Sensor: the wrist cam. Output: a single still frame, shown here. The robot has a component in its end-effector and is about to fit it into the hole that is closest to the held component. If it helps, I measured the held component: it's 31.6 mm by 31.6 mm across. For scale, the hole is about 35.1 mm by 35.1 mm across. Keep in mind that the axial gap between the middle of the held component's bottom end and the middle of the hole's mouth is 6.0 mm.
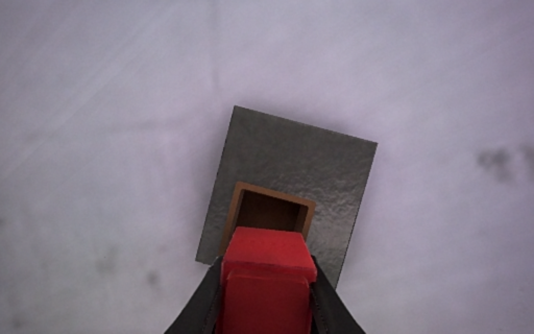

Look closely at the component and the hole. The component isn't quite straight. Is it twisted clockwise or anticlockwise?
anticlockwise
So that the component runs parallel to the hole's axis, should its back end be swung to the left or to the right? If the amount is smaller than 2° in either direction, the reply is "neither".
neither
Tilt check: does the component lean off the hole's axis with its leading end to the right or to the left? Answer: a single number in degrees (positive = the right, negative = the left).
-1.2
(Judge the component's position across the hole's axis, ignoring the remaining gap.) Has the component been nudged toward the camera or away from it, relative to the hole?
Away from it
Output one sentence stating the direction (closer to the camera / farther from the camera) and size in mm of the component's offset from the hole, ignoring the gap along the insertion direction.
The component is 13.2 mm farther from the camera.
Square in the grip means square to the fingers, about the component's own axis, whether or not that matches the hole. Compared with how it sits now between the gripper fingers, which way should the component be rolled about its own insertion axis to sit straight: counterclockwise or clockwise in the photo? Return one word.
counterclockwise
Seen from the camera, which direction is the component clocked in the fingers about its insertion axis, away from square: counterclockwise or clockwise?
clockwise
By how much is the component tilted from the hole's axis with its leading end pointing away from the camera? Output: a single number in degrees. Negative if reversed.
0.2
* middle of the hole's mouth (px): (266,230)
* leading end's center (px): (265,261)
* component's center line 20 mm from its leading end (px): (265,283)
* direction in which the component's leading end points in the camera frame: [0.00, -0.05, 1.00]
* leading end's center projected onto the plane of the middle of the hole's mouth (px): (266,256)
